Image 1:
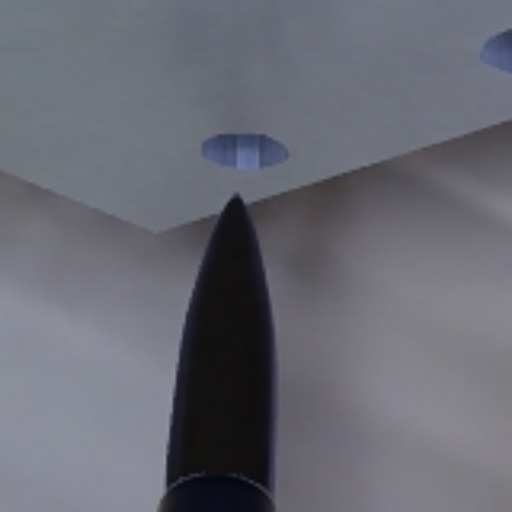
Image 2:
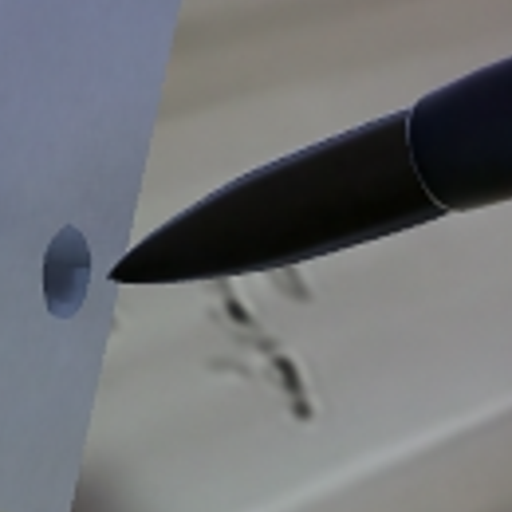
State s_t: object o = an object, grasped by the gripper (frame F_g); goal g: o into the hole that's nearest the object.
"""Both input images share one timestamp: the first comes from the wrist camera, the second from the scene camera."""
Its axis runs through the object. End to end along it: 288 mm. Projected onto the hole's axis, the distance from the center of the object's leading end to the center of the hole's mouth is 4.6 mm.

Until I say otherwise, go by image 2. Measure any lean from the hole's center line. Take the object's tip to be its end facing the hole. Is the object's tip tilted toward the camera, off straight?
No.
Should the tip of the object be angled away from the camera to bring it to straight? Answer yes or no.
no
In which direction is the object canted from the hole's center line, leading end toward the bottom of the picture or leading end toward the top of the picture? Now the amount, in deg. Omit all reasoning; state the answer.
20 deg down
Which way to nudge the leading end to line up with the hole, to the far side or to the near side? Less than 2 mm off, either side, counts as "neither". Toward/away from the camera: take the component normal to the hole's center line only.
neither
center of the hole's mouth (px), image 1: (243, 151)
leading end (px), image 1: (237, 195)
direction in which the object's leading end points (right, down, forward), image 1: [0.05, -0.65, 0.76]
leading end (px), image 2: (108, 277)
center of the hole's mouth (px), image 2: (66, 272)
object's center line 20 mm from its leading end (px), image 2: (285, 212)
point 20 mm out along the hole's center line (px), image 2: (267, 292)
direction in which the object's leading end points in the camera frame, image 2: [-0.74, 0.21, 0.64]
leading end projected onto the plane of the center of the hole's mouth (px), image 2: (64, 272)
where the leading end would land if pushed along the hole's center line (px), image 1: (239, 150)
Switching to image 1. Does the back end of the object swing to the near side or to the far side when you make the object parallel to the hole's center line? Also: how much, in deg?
23 deg to the far side
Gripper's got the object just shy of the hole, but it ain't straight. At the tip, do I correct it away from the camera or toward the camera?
Toward
